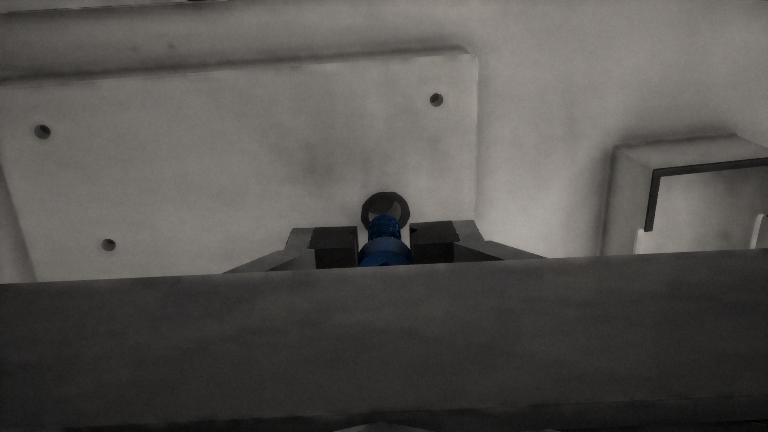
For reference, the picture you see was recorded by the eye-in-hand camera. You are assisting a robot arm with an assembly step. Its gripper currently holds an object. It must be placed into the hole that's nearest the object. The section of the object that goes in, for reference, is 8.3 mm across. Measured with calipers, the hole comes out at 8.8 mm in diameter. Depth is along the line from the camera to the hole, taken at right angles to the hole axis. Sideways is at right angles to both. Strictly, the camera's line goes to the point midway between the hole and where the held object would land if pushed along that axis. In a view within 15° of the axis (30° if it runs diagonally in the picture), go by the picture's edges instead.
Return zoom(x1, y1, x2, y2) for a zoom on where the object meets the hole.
zoom(330, 140, 450, 260)
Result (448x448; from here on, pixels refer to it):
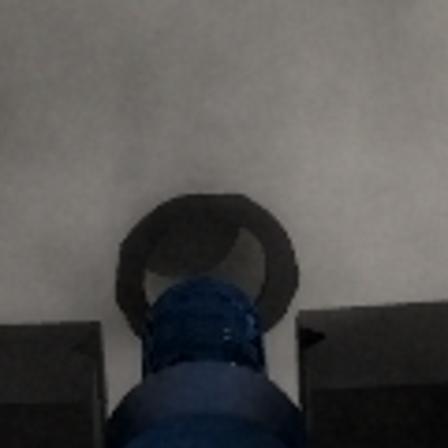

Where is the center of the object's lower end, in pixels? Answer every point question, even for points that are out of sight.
(202,331)

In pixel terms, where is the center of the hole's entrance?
(206,276)

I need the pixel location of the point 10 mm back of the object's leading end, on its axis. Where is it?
(203,387)

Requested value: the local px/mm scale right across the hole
14.4

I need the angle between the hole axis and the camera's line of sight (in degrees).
26

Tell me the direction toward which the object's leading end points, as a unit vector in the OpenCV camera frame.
[0.00, -0.34, 0.94]

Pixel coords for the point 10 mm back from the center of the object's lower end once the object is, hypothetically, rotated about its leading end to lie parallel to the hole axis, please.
(229,395)

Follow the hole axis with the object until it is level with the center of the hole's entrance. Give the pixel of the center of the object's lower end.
(193,309)

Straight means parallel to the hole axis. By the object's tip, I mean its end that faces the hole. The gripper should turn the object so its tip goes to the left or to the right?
So the tip goes to the left.

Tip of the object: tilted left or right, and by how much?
Right by 8°

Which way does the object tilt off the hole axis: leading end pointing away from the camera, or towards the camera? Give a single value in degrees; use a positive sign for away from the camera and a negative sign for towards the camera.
+7

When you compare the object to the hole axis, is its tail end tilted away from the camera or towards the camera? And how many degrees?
7° towards

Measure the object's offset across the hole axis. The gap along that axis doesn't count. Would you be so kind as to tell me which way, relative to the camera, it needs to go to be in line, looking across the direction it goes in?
Toward the camera

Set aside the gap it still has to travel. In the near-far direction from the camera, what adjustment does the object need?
Move it nearer the camera.

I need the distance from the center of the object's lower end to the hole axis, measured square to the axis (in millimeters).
2.6

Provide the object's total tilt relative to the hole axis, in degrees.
11
